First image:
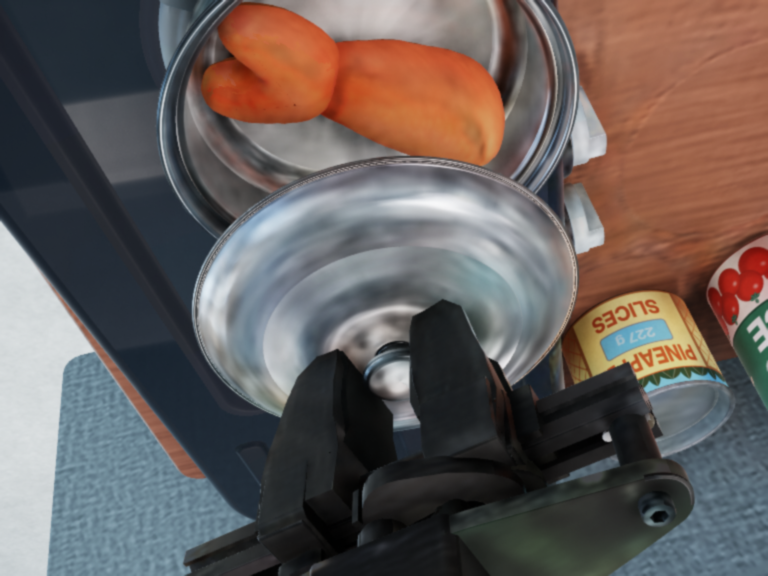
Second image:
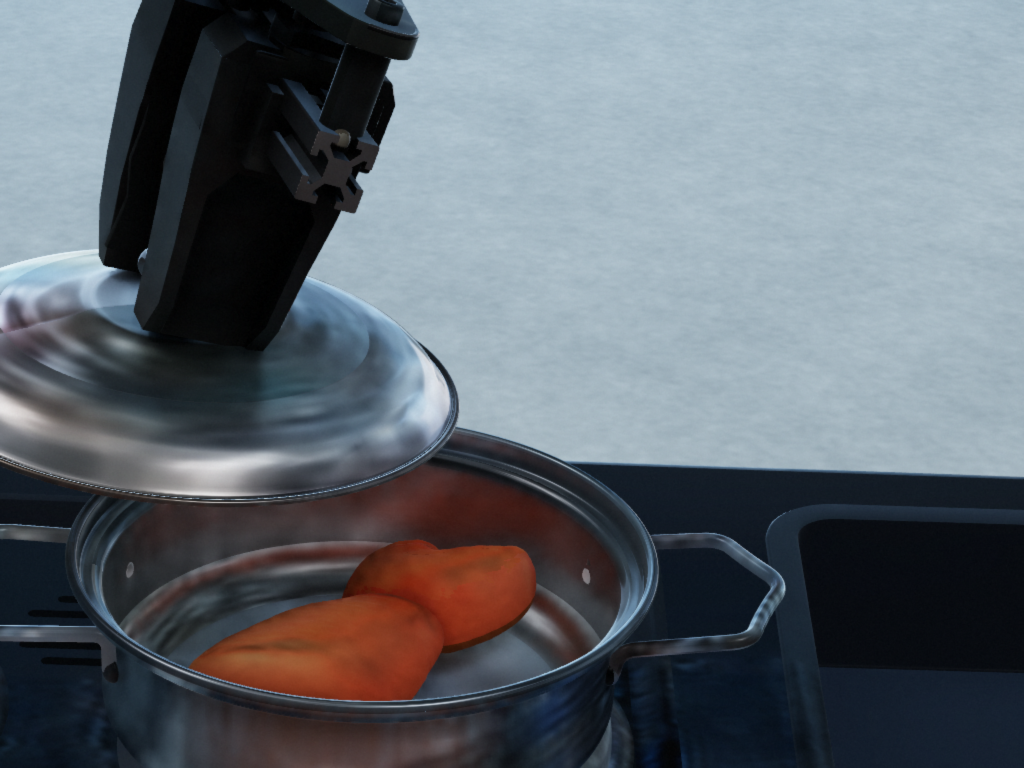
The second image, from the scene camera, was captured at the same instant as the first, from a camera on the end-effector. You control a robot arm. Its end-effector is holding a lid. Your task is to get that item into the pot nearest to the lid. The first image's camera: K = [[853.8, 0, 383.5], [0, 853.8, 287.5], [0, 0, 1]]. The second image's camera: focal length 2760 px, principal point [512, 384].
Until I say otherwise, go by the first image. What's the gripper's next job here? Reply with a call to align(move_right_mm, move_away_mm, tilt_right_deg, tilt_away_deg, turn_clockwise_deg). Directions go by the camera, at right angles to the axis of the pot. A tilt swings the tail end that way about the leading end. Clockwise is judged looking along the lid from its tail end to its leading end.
align(6.6, -32.2, 2, 5, 0)
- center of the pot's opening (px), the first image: [373, 136]
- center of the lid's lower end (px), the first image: [388, 308]
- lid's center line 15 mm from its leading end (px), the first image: [395, 354]
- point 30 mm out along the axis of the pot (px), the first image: [396, 224]
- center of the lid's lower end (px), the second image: [179, 384]
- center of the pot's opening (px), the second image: [364, 550]
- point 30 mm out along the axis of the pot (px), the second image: [367, 392]
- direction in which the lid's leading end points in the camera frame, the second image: [-0.13, 0.91, 0.40]
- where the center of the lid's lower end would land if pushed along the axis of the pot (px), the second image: [180, 522]
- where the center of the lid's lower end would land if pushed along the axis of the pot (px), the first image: [370, 232]
